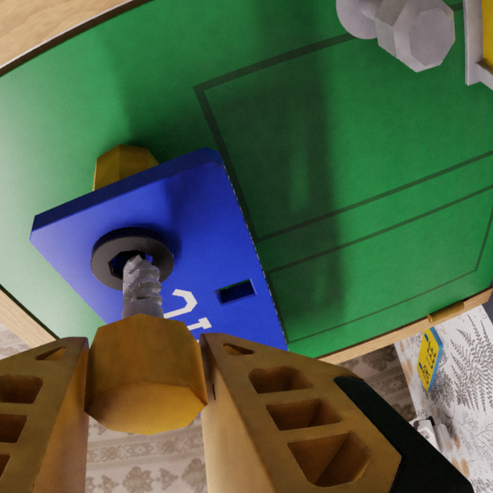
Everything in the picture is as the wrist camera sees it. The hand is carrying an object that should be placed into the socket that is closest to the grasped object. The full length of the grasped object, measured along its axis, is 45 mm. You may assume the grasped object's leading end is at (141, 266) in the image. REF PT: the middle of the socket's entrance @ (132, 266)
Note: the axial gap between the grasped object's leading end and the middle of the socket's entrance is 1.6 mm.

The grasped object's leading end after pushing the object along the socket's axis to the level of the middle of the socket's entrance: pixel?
(141, 262)
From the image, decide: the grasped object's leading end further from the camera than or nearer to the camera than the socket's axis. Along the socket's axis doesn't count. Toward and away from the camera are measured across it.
Nearer
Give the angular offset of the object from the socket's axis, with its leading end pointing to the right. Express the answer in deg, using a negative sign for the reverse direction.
1
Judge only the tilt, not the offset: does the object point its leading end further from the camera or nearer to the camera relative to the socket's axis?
Further
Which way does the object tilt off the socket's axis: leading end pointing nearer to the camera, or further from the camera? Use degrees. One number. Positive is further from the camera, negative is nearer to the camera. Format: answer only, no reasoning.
6
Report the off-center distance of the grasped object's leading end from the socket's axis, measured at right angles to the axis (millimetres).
3 mm
